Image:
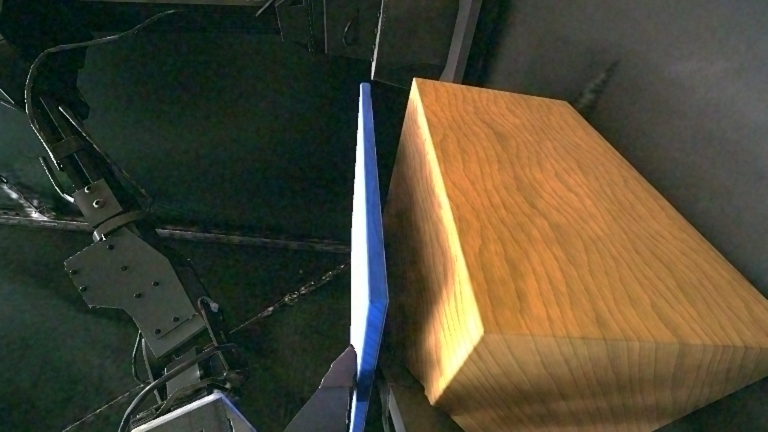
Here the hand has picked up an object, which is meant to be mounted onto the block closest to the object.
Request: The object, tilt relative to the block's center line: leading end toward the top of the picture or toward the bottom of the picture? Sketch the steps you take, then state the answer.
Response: Leading end at x=366, y=246
10 mm back along its center line: x=348, y=246
If it were straight, that would be at x=348, y=245
The difference has a component of 1.0 px toward the bottom of the picture
At about 1.74 px/mm, that's 1.0 / 1.74 = 0.6 mm
Its back end leans asin(0.6 / 10) = 3° that way, so its leading end points toward the top of the picture
So: Up

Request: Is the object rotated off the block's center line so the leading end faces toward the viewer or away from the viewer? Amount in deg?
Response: 2° toward

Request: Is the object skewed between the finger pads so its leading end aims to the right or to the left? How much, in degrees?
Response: 89° right
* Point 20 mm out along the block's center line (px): x=365, y=250
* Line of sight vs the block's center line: 79°
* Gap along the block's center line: 18.2 mm
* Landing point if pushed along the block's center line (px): x=396, y=249
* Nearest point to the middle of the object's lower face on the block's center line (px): x=368, y=250
